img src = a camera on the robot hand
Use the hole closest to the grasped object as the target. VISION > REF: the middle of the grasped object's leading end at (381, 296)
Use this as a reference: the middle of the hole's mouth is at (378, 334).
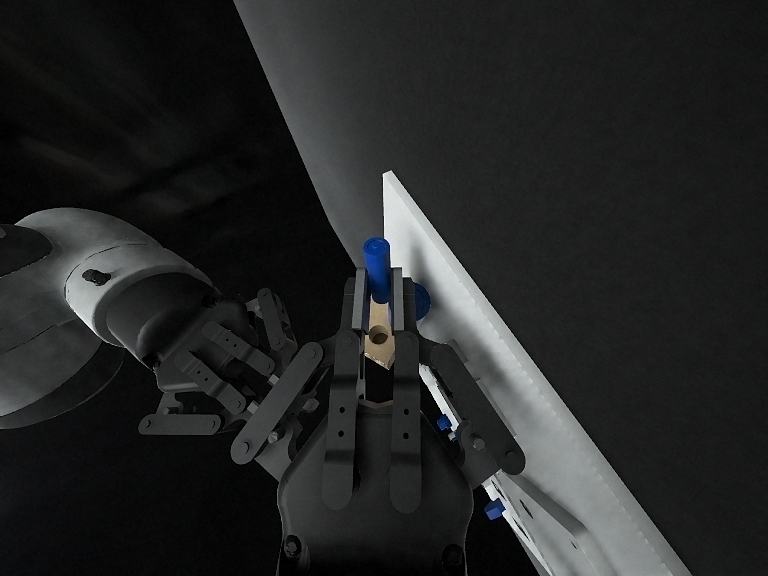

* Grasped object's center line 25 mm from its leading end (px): (379, 274)
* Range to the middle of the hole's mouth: 22.9 cm
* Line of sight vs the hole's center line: 15°
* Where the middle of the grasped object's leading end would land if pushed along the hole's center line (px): (387, 326)
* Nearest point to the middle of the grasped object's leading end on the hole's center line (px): (368, 307)
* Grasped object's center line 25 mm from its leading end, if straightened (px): (378, 279)
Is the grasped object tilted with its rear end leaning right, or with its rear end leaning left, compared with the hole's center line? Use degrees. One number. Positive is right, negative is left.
3
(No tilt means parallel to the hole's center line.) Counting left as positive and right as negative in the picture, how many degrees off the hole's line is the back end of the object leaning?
-3°
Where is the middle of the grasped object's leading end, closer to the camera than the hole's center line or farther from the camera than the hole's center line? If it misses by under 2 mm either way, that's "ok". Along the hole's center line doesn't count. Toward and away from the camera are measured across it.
Farther
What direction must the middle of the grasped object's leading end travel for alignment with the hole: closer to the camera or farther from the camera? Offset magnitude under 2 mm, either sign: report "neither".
Closer
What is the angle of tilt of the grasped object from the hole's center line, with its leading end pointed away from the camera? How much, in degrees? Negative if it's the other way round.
-8
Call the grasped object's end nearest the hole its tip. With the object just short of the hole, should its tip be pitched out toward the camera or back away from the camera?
Back away from the camera
